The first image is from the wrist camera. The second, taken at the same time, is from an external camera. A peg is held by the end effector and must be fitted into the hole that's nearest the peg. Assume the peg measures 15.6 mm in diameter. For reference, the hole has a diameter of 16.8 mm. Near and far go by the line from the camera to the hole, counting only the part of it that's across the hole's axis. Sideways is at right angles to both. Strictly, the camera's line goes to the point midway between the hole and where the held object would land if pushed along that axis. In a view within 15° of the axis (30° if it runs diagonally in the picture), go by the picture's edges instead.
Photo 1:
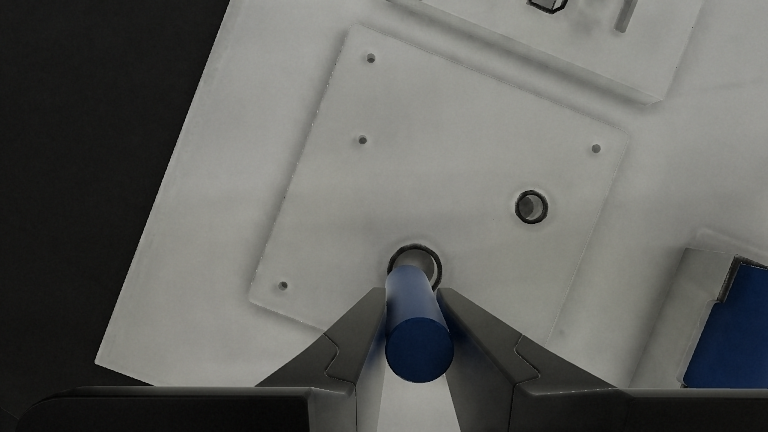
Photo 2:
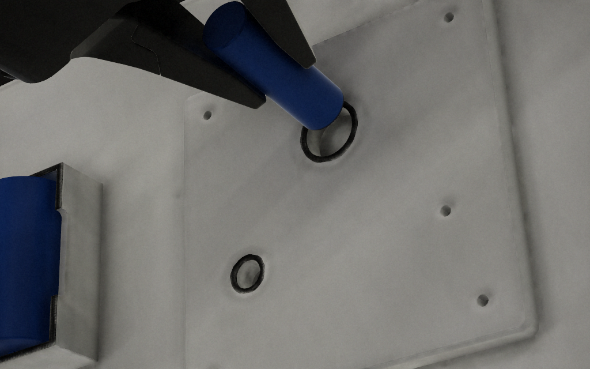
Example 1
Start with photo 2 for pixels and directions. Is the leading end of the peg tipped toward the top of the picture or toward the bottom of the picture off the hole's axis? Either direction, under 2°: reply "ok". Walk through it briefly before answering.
Leading end at (323, 108)
30 mm back along its center line: (264, 58)
If it were straight, that would be at (265, 65)
The difference has a component of 5.0 px toward the top of the picture
At about 3.52 px/mm, that's 5.0 / 3.52 = 1.4 mm
Its tail end leans asin(1.4 / 30) = 3° that way, so its leading end points toward the bottom of the picture
=> Down
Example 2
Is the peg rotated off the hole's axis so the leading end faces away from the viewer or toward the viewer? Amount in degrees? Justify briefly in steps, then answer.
If it were straight, the peg would be seen about 43° from end-on
It's seen about 47° from end-on
Its tail end leans 47 - 43 = 4° away from the viewer, so its leading end points toward the viewer
=> Toward, 4°
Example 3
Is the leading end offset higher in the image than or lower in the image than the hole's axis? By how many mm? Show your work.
Leading end at (323, 108), hole at (328, 130)
Gap along the axis ≈ 4.9 mm
Pushed straight in, it lands at (332, 114)
Its miss has a component of 15.1 px toward the top of the picture
Scale that way ≈ 3.3 px/mm
Offset = 15.1 / 3.3 = 4.6 mm
=> Higher, 4.6 mm
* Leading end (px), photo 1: (407, 285)
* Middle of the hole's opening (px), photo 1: (415, 271)
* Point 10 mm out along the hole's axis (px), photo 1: (418, 277)
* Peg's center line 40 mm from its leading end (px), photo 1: (416, 334)
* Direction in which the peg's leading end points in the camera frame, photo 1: [0.01, -0.11, 0.99]
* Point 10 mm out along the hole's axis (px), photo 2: (309, 117)
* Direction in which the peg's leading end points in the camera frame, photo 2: [0.57, 0.43, 0.70]
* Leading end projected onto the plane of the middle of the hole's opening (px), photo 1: (405, 282)
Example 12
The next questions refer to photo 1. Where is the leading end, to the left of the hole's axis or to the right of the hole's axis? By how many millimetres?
Left, 3.4 mm
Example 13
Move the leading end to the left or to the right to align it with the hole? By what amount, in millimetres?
Right, 3.4 mm
